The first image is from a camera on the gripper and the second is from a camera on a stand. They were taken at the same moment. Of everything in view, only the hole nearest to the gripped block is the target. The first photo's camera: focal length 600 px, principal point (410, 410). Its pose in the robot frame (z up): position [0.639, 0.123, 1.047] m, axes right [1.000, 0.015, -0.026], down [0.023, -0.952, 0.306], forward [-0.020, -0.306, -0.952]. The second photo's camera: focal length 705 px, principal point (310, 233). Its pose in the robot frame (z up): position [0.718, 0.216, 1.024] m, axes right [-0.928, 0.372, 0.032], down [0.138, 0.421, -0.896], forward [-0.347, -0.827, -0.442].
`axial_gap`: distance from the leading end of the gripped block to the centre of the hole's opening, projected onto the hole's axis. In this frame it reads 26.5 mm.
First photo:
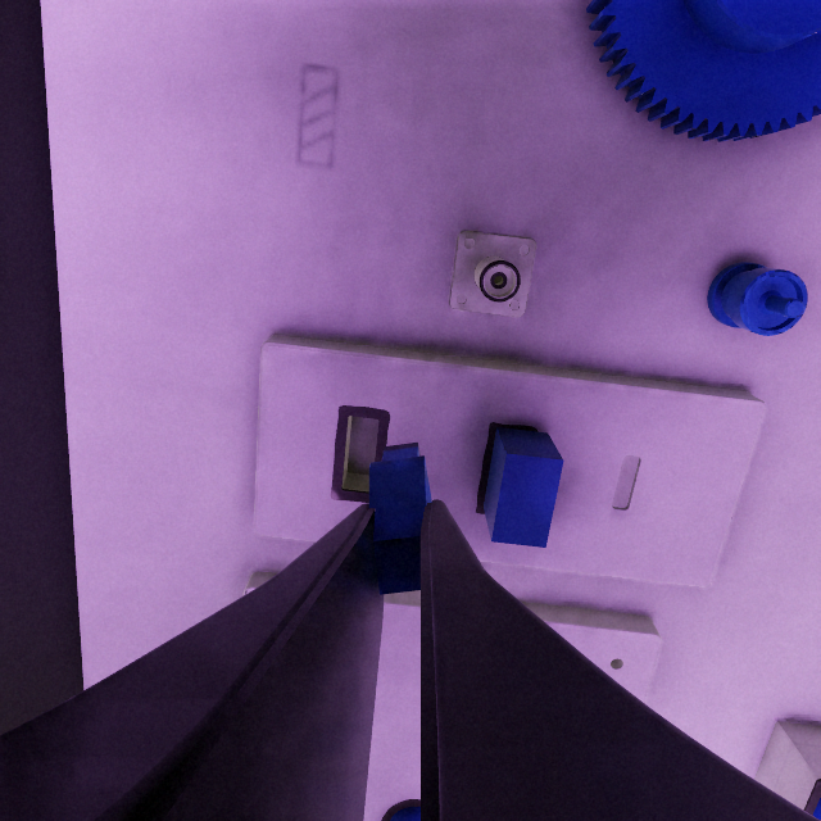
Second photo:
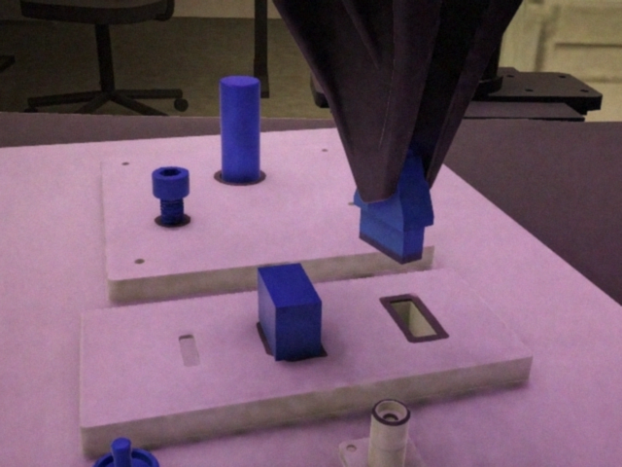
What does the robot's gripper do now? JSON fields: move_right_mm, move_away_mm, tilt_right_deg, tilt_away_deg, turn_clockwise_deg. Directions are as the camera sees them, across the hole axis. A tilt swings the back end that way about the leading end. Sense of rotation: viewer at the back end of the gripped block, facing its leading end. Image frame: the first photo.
{"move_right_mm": -11.5, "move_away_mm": 6.4, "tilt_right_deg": 0, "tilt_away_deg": -2, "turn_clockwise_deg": 16}
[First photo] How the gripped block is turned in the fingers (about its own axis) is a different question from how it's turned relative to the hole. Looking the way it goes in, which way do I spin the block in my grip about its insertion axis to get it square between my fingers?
Clockwise
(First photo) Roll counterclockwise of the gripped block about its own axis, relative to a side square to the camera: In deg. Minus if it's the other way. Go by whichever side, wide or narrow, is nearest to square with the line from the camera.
13
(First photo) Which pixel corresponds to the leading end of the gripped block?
(408, 487)
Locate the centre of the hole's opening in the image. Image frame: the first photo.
(359, 455)
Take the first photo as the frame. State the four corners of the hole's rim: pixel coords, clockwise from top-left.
(347, 415), (379, 419), (371, 494), (341, 490)
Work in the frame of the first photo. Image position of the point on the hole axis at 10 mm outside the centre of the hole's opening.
(355, 472)
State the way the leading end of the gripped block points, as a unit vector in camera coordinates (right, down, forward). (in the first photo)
[0.03, -0.34, 0.94]
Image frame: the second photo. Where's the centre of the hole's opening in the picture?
(413, 316)
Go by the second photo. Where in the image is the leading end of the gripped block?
(389, 248)
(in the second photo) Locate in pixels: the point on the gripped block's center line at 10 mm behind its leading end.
(392, 212)
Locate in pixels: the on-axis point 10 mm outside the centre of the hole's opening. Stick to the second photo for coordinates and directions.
(416, 286)
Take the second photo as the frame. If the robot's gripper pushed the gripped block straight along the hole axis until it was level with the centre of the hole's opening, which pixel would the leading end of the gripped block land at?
(381, 333)
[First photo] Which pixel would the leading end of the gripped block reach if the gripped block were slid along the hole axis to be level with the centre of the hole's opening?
(411, 439)
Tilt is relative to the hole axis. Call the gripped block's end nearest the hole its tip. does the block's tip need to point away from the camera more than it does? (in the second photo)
yes
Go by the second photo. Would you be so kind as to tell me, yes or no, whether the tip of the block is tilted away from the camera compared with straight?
No
